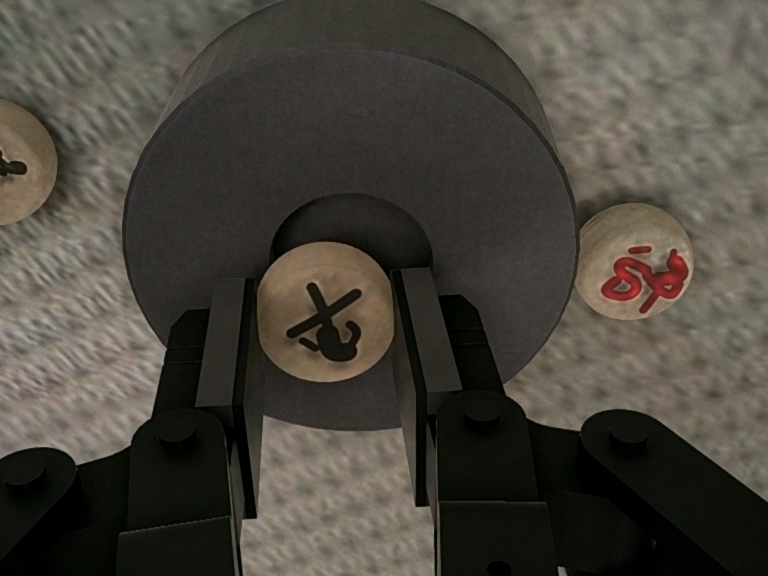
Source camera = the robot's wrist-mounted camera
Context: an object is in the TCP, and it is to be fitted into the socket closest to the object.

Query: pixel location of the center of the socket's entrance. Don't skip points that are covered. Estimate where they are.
[351, 265]
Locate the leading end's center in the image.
[324, 296]
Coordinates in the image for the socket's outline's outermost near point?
[357, 193]
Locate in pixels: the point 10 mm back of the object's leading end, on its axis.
[326, 327]
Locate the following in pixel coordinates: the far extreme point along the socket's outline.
[345, 330]
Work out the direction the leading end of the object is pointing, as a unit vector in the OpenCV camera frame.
[-0.08, -0.52, 0.85]
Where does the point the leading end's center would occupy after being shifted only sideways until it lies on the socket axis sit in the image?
[350, 277]
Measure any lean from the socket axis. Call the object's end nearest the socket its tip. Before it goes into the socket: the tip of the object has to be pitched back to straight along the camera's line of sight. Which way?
Toward the lens
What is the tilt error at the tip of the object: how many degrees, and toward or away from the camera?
3° away from the camera
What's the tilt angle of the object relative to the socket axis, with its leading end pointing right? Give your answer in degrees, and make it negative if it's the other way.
-5
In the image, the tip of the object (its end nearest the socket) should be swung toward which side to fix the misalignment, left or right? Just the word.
right
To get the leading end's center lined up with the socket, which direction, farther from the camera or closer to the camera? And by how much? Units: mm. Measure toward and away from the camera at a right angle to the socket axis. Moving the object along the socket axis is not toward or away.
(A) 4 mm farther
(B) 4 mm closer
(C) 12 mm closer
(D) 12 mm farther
B
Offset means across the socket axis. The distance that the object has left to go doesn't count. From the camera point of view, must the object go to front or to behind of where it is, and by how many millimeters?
To front, 4 mm
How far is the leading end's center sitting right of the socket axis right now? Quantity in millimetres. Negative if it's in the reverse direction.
-4
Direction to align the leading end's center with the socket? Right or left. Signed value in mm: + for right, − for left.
4
